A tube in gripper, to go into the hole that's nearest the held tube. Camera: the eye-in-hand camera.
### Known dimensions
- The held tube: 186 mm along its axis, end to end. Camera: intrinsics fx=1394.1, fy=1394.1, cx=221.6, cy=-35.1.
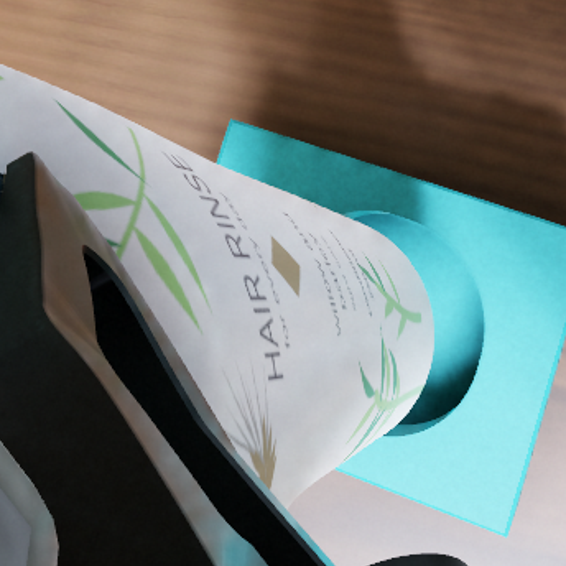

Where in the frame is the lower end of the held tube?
[323, 331]

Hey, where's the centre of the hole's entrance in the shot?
[377, 321]

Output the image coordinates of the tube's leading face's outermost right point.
[436, 333]

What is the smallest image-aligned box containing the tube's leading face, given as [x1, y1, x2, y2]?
[215, 217, 435, 450]

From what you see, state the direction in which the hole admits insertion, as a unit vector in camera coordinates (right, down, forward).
[0.26, 0.19, 0.95]

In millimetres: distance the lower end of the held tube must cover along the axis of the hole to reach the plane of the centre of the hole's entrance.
Unclear when looking along the axis: roughly 26 to 61 mm. A side view would settle it.

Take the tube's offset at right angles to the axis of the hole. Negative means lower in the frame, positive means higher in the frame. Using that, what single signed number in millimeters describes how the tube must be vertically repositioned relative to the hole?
+0.7 mm

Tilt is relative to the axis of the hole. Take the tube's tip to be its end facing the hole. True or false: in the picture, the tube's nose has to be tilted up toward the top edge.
True

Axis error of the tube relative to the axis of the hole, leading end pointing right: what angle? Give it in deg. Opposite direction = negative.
2.0

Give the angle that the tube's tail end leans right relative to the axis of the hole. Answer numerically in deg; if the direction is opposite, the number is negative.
-2.0
